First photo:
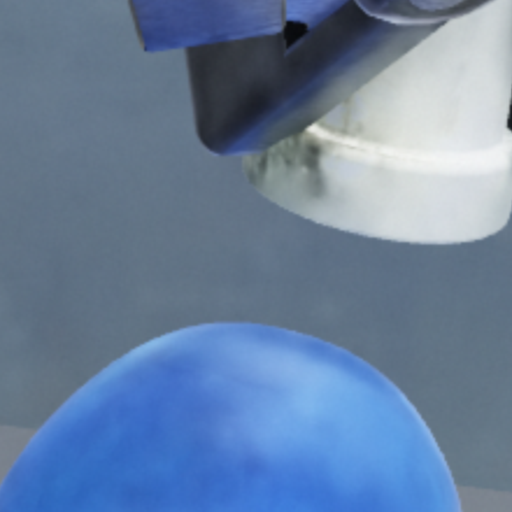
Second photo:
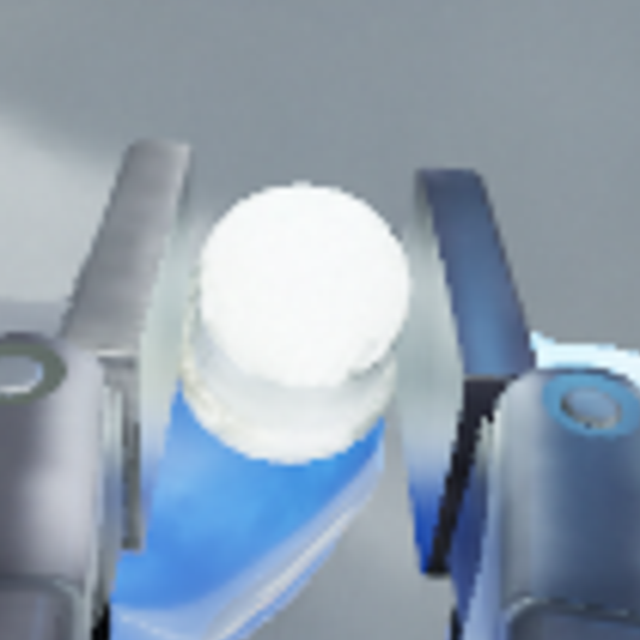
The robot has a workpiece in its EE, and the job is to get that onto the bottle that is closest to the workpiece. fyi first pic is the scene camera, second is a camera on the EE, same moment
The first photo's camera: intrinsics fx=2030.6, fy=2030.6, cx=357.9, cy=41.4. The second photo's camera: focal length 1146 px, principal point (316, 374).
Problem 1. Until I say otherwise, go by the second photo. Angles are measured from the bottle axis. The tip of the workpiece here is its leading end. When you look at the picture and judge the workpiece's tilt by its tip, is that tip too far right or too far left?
The tip is too far right.
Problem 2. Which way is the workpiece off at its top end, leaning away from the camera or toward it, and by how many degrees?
Toward the camera, 4°
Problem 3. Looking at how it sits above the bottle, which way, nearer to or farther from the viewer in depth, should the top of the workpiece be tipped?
Away from the viewer
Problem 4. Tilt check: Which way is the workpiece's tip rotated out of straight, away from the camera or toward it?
The tip is rotated 4° away from the camera.
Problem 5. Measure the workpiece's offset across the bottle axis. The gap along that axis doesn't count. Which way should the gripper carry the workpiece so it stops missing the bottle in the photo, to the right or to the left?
It should carry it to the left.
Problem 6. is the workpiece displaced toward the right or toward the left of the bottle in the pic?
toward the right
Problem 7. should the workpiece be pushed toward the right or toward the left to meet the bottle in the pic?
toward the left
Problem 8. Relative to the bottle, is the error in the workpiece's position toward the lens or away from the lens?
Away from the lens
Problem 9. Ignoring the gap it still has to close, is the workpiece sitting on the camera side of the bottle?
No
